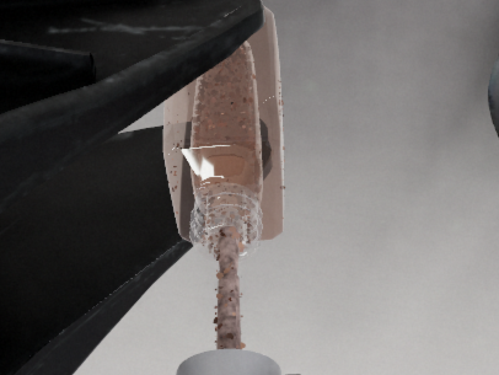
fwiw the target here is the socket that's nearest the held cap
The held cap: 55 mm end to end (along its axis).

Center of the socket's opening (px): (226, 245)
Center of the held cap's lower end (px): (229, 228)
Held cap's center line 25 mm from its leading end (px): (229, 371)
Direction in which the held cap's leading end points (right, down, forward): [-0.02, -0.84, 0.54]
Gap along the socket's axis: 1.0 mm
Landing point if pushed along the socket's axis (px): (229, 223)

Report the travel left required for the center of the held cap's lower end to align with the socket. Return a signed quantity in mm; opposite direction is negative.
0.5

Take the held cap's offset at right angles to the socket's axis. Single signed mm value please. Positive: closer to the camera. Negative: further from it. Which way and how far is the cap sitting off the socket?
5.4

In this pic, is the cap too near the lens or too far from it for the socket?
Too near

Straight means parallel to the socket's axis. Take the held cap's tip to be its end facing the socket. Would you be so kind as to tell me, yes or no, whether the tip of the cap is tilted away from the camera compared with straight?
No
